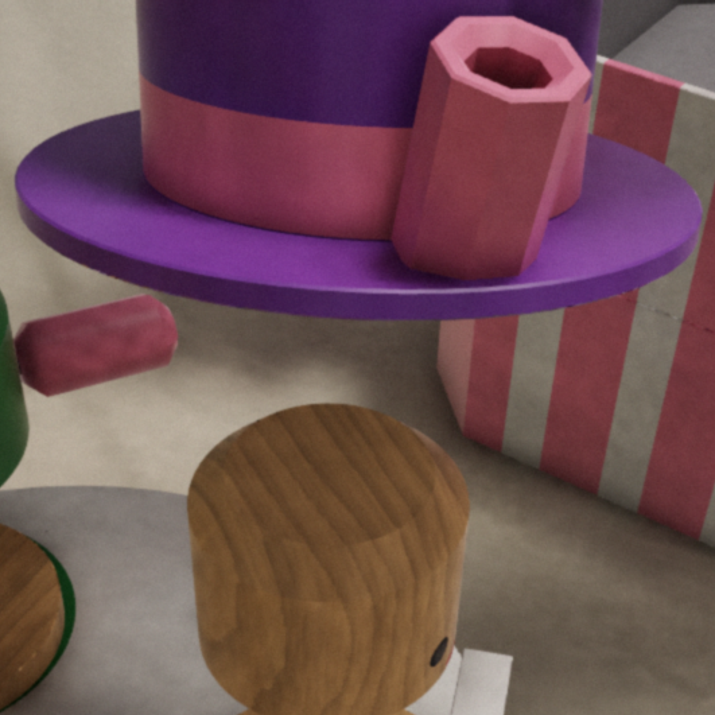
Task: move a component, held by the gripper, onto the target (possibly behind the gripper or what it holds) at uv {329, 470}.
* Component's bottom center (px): (363, 198)
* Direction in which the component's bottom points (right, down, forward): [-0.06, 0.87, 0.49]
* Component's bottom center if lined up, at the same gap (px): (333, 213)
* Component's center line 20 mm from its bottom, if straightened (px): (368, 28)
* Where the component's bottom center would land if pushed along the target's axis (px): (355, 454)
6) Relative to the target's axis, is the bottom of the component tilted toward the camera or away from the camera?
Toward
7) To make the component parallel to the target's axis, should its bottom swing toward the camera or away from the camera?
Away
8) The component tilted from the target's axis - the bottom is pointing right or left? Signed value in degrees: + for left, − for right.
0.4
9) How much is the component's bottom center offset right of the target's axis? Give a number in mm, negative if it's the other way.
3
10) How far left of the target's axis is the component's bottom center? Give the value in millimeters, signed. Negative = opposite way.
-3
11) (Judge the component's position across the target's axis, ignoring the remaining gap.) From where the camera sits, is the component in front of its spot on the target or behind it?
behind
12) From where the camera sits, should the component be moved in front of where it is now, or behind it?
in front
